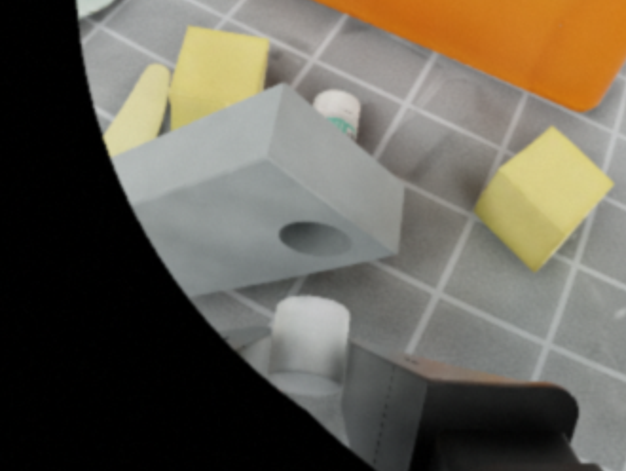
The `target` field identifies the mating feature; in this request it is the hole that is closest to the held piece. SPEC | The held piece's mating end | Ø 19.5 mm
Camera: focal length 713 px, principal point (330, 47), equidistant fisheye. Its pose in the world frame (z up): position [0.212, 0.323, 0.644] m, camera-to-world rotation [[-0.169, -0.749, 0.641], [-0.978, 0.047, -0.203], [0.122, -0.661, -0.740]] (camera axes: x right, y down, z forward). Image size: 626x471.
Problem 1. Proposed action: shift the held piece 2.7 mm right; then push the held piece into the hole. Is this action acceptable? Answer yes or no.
No. That move goes the wrong way. Tilt the held piece's tail end 4 deg farther from the camera, pivoting on its leading end. Move the held piece 2.7 mm left. Then push it straight in.
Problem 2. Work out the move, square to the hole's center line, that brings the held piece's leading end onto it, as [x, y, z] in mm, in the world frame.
[0.8, 2.6, -0.1]
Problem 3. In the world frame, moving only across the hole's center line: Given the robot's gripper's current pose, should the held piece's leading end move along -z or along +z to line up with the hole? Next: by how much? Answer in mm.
0.1 mm -z
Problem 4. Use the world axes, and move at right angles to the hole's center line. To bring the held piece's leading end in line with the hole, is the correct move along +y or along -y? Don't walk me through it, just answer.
+y
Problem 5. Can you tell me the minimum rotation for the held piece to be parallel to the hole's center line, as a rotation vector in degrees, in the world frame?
[-1, -3, -1]
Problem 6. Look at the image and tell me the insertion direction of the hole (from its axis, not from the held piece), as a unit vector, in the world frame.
[0.95, -0.31, 0.00]
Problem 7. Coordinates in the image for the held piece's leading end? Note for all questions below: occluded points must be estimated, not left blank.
(313, 311)
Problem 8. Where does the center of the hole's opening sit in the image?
(315, 239)
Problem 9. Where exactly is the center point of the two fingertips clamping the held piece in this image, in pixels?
(312, 346)
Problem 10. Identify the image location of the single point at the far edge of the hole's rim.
(313, 255)
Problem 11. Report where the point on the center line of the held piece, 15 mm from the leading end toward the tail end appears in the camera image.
(305, 362)
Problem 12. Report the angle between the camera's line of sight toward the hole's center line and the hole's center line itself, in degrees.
63
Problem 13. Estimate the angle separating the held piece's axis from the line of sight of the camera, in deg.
65
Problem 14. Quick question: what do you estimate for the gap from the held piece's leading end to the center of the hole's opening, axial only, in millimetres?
21.6
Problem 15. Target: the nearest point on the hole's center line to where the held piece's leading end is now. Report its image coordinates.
(303, 309)
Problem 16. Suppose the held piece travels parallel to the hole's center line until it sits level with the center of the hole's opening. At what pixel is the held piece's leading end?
(324, 241)
